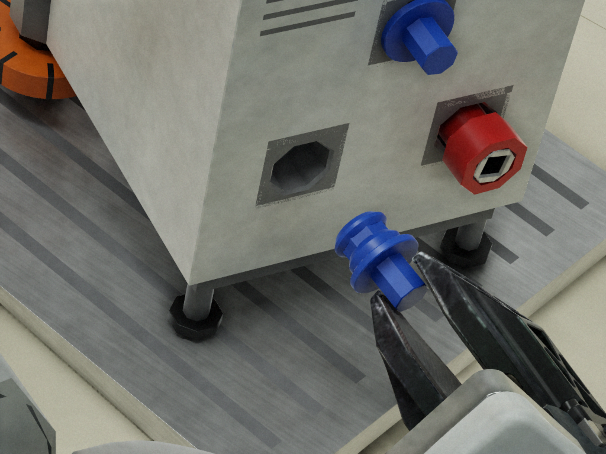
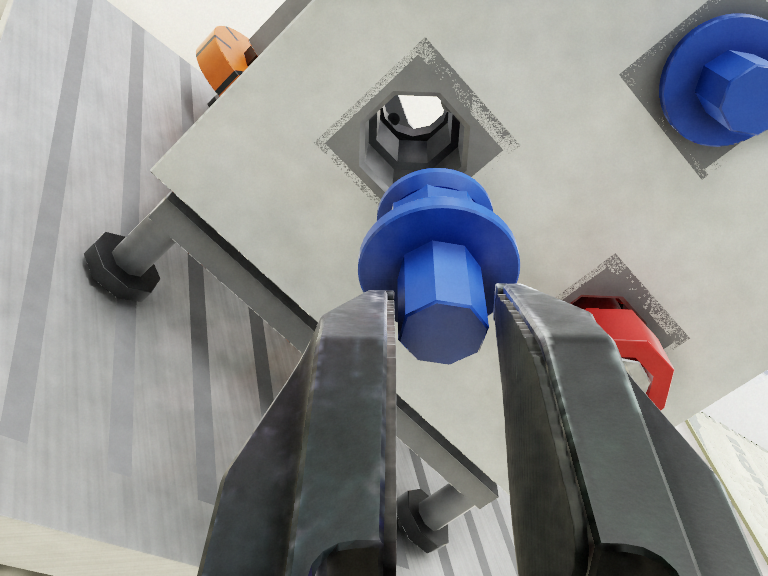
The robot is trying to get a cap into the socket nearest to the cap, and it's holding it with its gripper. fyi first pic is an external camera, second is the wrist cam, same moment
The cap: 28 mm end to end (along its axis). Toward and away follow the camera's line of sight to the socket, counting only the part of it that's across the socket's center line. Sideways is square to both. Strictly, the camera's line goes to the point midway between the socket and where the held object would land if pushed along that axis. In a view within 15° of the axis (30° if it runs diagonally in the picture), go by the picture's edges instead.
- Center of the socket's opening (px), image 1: (301, 167)
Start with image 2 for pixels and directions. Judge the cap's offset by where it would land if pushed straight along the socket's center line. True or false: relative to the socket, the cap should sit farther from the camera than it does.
False
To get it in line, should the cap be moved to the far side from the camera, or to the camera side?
To the camera side, 1.7 mm.
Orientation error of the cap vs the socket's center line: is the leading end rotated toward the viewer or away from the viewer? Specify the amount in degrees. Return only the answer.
Toward, 13°
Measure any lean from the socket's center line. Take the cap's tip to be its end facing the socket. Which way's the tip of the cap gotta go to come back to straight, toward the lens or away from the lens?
Away
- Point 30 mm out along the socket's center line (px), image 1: (346, 236)
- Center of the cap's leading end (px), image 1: (355, 228)
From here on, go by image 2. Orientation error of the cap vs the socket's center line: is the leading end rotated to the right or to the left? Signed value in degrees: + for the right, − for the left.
-1
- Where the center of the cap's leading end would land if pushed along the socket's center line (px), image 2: (431, 154)
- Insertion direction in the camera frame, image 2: [0.04, -0.46, 0.89]
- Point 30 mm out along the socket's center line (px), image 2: (413, 203)
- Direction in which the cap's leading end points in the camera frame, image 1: [-0.57, -0.72, 0.39]
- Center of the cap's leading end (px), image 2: (434, 210)
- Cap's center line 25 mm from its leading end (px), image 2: (442, 319)
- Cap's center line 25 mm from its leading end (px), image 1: (406, 291)
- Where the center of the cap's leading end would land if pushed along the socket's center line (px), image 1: (311, 161)
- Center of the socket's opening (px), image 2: (414, 146)
